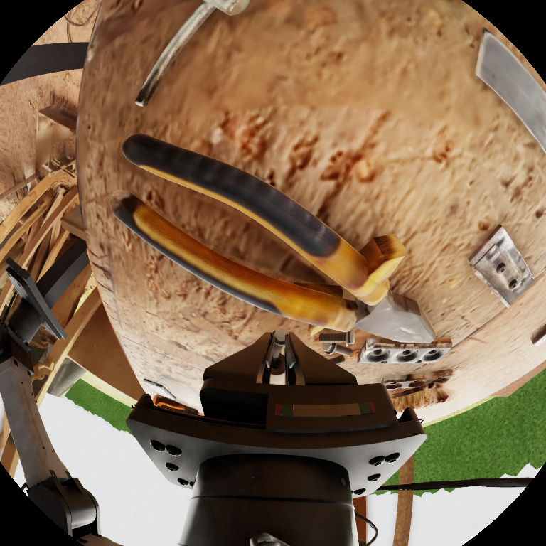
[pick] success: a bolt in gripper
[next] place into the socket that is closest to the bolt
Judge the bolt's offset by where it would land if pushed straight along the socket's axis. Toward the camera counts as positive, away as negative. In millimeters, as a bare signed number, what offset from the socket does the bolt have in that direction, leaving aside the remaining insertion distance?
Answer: -5.2
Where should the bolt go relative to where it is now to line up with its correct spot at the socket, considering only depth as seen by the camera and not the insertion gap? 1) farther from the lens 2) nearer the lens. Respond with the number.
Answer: 2
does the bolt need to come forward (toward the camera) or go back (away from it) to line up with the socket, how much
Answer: forward, 5.2 mm
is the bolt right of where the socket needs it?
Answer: no
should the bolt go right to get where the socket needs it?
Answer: yes
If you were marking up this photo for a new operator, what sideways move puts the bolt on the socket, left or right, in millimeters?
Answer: Right, 3.2 mm
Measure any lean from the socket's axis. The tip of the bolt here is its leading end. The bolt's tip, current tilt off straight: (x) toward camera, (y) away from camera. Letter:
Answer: x
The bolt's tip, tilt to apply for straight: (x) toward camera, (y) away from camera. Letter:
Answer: y
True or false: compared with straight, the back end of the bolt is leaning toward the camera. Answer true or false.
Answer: false
